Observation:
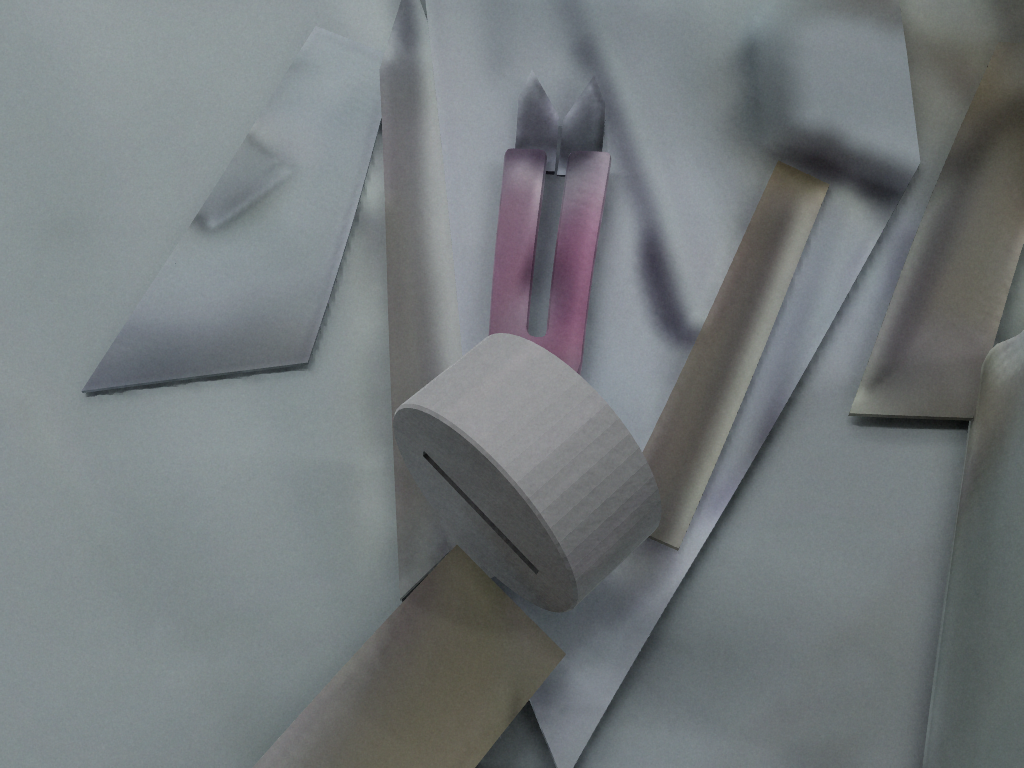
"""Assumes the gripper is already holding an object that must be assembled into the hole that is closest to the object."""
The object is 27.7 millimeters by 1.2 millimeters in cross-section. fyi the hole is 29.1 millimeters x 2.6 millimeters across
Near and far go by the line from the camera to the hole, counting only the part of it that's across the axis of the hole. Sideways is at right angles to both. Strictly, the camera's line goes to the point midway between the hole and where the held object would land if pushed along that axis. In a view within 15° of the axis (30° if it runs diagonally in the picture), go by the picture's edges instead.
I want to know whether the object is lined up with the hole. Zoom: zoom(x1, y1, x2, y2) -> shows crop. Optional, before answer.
zoom(230, 278, 720, 768)
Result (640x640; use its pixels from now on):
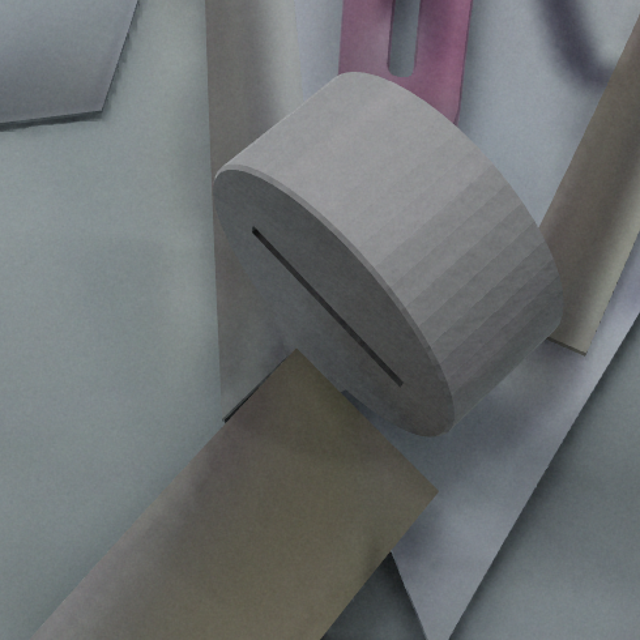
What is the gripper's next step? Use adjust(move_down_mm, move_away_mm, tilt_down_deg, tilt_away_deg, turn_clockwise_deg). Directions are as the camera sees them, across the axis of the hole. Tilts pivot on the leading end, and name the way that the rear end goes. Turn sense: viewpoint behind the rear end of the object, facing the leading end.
adjust(-15.0, -10.0, -6, 15, -8)
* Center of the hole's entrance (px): x=325, y=305
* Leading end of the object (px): x=367, y=417
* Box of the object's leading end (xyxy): [293, 347, 443, 488]
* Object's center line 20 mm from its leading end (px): x=281, y=523
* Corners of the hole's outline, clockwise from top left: x=252, y=225, x=403, y=382, x=400, y=387, x=251, y=232
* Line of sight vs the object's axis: 60 deg
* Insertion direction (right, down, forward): [0.71, -0.59, 0.38]
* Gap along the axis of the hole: 3 mm
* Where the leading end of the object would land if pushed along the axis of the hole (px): x=383, y=403
